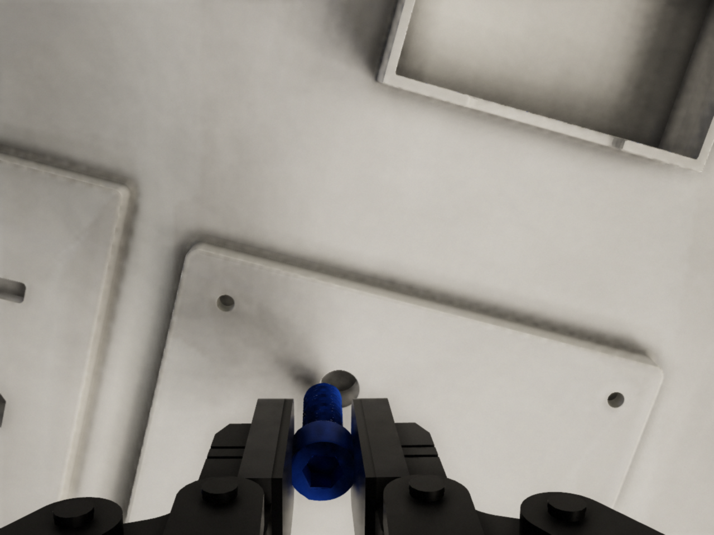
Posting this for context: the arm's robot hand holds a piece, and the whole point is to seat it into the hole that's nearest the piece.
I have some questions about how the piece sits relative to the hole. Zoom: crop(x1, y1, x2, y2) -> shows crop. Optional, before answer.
crop(250, 340, 400, 490)
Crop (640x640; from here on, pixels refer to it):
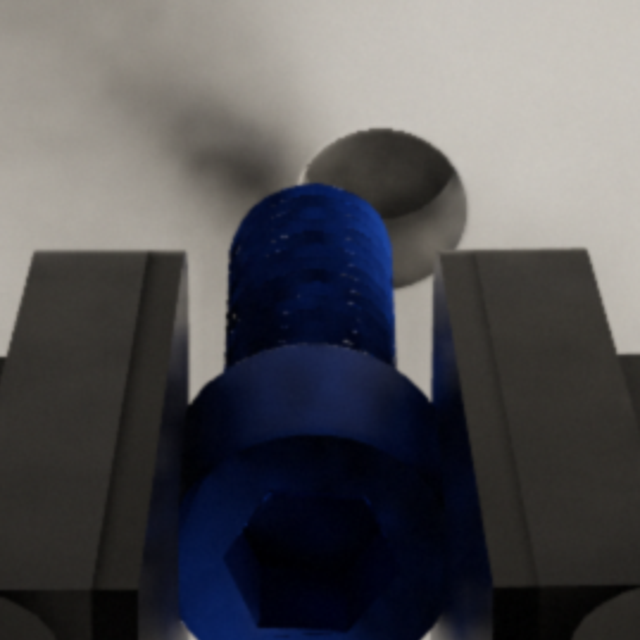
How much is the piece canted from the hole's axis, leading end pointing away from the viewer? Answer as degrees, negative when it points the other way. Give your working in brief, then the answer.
If it were straight, the piece would be seen about 24° from end-on
It's seen about 28° from end-on
Its tail end leans 28 - 24 = 4° away from the viewer, so its leading end points toward the viewer
Answer: -4
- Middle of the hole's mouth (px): (380, 210)
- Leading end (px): (310, 254)
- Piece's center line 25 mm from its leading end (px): (310, 522)
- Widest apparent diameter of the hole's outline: 170 px
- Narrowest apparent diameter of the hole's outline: 156 px
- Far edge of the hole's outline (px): (378, 289)
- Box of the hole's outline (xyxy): [294, 131, 464, 288]
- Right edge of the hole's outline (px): (465, 211)
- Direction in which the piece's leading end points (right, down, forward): [-0.04, -0.32, 0.95]
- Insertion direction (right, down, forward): [-0.03, -0.25, 0.97]
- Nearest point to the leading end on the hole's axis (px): (380, 254)
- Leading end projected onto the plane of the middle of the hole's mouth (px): (312, 210)
